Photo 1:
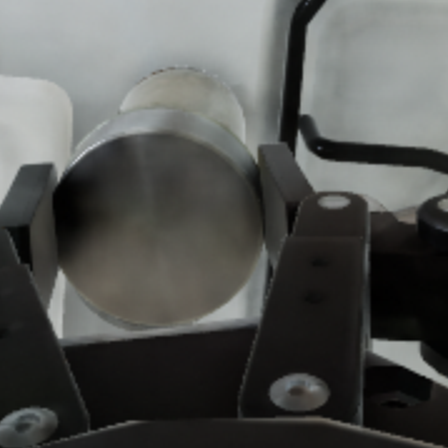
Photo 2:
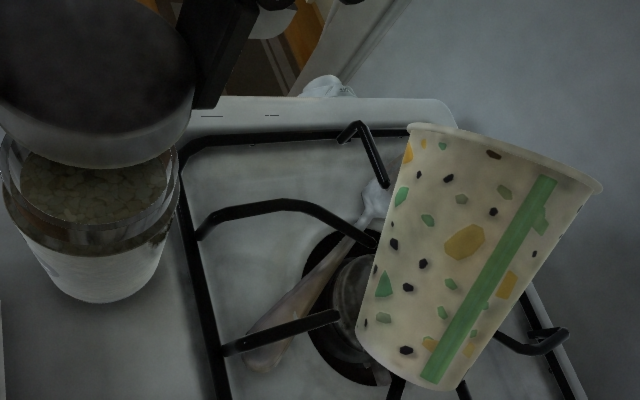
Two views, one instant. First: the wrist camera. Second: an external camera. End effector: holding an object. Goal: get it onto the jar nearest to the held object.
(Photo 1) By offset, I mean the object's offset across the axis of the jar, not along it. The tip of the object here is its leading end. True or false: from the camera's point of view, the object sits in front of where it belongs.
True
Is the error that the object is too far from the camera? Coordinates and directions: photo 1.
No
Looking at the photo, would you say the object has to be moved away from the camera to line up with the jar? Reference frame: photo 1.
Yes
